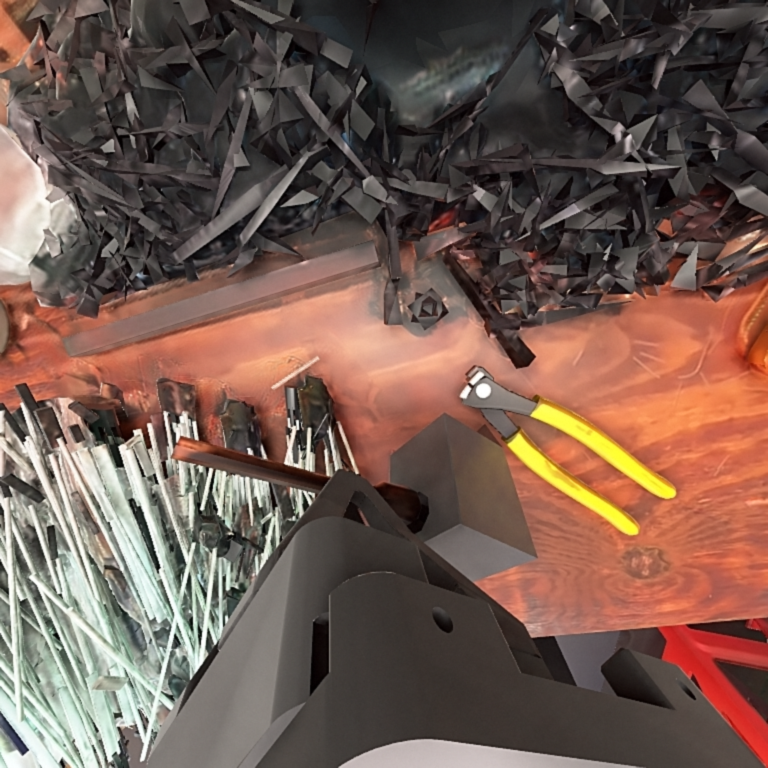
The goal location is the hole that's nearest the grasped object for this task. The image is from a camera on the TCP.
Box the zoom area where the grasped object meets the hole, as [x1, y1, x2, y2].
[270, 420, 460, 610]
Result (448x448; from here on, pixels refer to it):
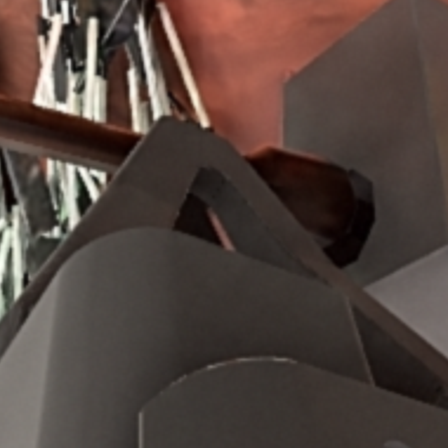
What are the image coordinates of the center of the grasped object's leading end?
[337, 207]
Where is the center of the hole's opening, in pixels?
[341, 219]
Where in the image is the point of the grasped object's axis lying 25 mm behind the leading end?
[234, 181]
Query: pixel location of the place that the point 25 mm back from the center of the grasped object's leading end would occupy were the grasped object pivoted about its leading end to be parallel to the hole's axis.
[236, 163]
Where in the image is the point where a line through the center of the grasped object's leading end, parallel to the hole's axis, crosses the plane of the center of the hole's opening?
[343, 210]
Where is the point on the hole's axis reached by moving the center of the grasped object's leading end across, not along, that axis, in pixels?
[336, 217]
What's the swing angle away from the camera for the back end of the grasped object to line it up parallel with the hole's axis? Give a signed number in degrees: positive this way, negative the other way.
3
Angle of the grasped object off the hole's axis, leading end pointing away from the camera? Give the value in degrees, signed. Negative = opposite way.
3
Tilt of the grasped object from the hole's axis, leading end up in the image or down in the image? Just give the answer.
Up
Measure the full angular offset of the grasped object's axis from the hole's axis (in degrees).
8
